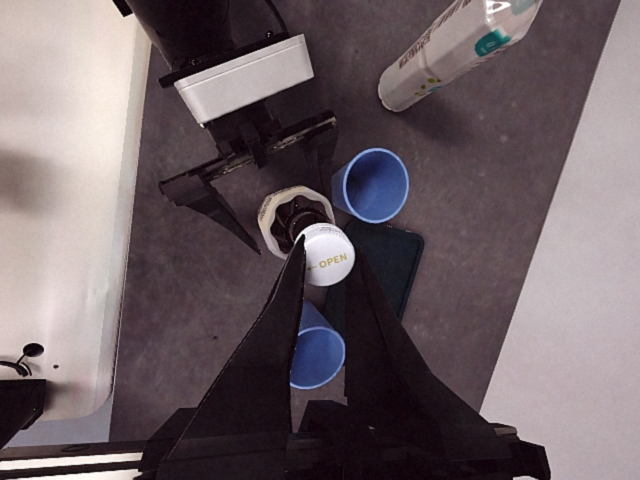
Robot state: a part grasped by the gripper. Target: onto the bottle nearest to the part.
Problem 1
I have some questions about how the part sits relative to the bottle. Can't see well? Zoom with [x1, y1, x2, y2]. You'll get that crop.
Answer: [250, 200, 360, 310]
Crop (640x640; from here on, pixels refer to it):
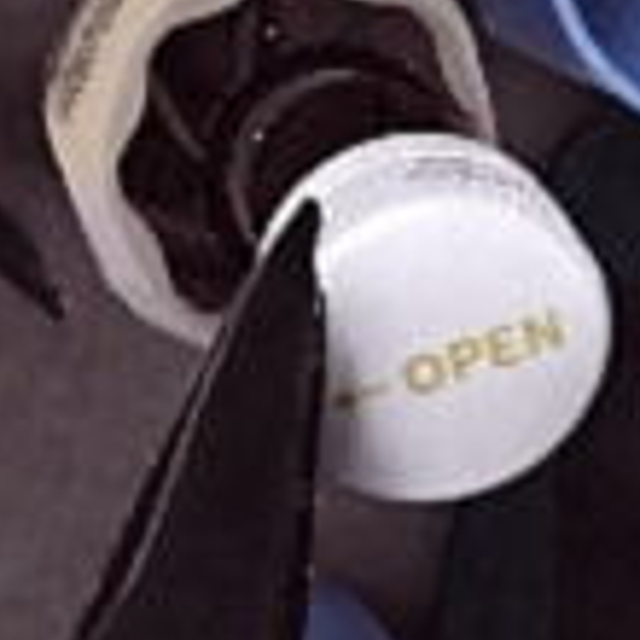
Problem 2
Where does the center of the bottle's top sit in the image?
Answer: (361, 193)
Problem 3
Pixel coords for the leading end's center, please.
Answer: (412, 281)
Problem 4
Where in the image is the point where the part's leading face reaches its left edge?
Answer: (253, 284)
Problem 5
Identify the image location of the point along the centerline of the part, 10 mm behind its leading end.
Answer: (433, 332)
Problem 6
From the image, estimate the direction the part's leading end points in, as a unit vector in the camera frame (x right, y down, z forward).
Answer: [-0.18, -0.41, 0.89]
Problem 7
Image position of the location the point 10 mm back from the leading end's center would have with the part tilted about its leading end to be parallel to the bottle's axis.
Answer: (444, 305)
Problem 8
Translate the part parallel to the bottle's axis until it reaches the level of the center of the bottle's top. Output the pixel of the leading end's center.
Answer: (366, 246)
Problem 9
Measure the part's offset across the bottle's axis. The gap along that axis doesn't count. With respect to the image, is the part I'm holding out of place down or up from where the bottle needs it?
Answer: down
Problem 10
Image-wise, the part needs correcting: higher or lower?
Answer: Higher
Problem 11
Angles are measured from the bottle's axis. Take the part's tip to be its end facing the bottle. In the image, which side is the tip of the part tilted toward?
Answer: Right
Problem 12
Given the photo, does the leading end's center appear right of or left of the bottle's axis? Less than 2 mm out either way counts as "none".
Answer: none
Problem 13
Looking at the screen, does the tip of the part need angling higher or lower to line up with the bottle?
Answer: Lower
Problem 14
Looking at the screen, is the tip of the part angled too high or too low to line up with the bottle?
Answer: Too high
